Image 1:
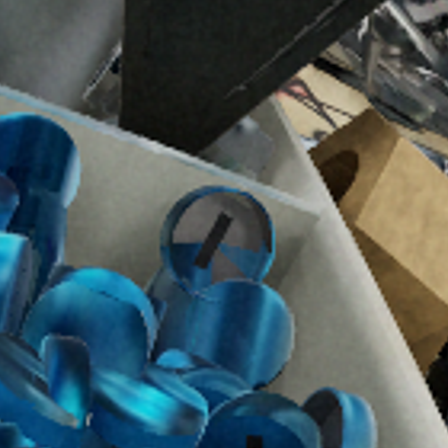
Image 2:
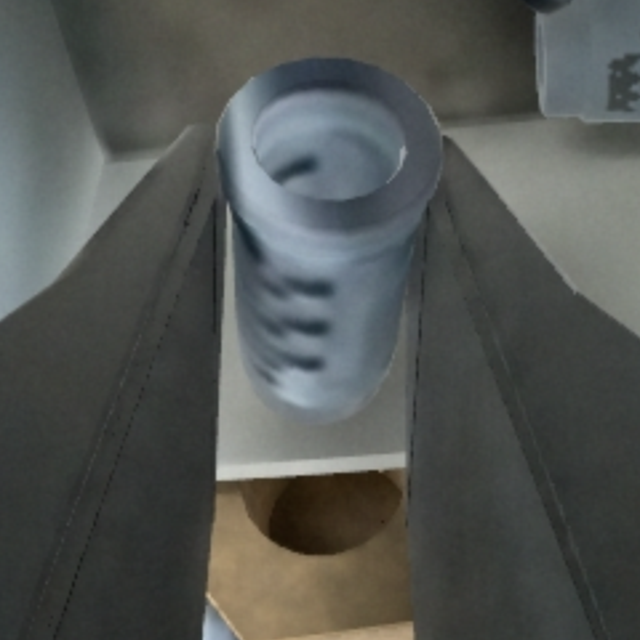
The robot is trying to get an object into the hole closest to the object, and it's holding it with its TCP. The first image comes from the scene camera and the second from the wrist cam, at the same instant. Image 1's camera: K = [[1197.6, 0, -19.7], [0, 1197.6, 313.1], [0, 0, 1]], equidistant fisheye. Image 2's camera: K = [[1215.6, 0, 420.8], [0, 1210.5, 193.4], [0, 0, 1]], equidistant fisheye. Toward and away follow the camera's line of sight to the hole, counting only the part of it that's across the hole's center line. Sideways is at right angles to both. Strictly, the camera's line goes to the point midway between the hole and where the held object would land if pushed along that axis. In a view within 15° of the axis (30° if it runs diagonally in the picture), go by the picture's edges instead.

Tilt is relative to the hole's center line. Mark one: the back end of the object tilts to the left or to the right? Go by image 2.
right
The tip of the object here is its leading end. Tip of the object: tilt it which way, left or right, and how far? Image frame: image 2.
9° to the right
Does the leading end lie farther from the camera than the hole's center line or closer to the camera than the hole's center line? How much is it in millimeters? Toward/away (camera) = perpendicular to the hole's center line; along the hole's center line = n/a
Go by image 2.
5.5 mm farther
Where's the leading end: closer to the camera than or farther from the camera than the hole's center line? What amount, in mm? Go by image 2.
5.5 mm farther
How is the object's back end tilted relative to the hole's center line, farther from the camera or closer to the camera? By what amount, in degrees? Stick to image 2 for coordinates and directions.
2° farther
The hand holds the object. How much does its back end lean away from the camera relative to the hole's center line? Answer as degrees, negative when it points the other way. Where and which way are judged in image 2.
2
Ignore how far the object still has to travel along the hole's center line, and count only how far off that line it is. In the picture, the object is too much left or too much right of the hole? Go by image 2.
Too much right
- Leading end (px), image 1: [254, 169]
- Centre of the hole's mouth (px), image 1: [326, 186]
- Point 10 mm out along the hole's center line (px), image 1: [284, 150]
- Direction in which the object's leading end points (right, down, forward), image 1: [0.82, 0.55, 0.11]
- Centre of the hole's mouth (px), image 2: [322, 474]
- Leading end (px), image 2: [315, 365]
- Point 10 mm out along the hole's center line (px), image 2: [309, 436]
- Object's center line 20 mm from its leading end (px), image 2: [323, 228]
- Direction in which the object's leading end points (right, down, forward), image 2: [-0.10, 0.60, 0.80]
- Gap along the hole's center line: 11.3 mm
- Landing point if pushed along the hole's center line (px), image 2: [328, 414]
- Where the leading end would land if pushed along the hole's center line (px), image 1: [302, 208]
